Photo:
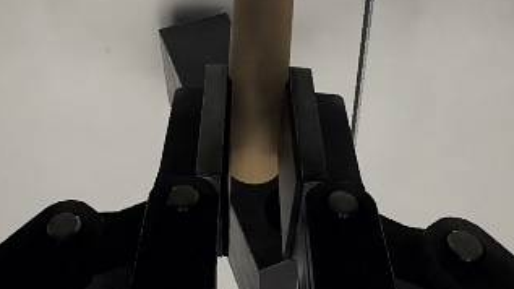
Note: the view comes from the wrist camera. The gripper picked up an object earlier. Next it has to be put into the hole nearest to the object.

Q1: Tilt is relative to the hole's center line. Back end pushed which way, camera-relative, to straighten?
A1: Toward the camera.
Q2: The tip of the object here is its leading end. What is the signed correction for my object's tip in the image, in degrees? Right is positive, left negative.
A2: 4°
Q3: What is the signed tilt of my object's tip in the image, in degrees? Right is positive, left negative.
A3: -4°
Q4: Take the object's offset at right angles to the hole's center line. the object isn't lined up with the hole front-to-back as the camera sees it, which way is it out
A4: forward, toward the camera
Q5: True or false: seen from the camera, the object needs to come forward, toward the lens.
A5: False
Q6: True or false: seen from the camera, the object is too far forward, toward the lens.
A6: True
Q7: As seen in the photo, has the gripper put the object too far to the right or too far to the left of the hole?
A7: It has put it too far to the left.
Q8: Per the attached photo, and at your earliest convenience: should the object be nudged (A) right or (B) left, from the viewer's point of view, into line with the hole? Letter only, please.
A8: A
